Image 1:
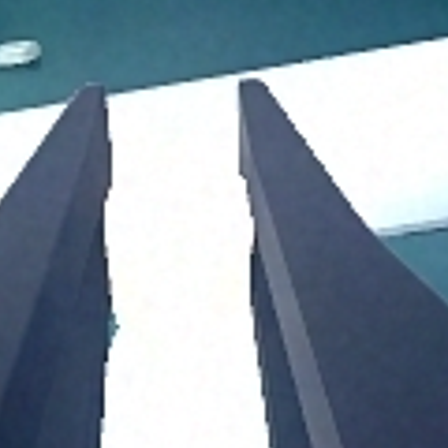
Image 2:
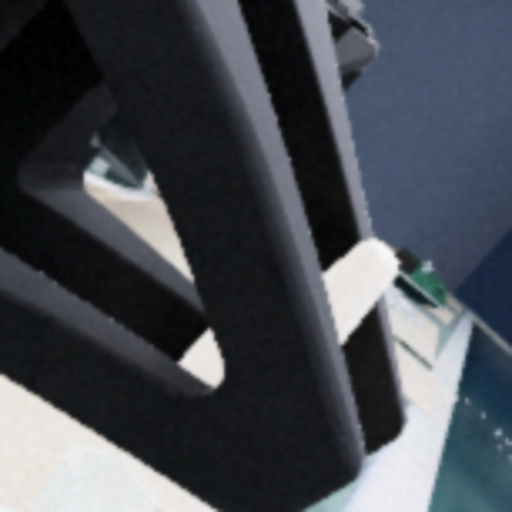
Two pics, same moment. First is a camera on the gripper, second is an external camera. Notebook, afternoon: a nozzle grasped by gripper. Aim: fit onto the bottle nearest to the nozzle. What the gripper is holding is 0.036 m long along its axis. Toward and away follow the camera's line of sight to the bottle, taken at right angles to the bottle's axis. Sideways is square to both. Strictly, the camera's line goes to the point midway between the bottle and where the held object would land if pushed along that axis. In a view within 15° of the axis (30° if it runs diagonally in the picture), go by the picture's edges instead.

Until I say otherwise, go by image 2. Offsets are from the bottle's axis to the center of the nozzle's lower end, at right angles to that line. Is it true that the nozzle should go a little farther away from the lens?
No

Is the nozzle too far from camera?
Yes

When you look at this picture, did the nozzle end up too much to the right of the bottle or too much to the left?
right

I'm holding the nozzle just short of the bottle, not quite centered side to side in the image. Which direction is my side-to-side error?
Rightward.

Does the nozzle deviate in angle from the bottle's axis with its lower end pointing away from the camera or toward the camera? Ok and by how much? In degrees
away, 8°

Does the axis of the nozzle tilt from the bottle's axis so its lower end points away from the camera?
yes
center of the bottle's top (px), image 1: (234,340)
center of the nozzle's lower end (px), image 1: (182,290)
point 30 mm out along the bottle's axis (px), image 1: (194,237)
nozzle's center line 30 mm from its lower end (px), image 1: (167,144)
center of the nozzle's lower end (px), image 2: (178,470)
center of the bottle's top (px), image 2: (112,479)
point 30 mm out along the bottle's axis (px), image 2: (269,274)
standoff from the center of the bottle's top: 4.2 mm
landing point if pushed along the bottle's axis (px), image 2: (159,495)
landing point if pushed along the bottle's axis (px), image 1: (187,303)

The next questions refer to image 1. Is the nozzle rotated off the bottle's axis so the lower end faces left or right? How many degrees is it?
left, 9°
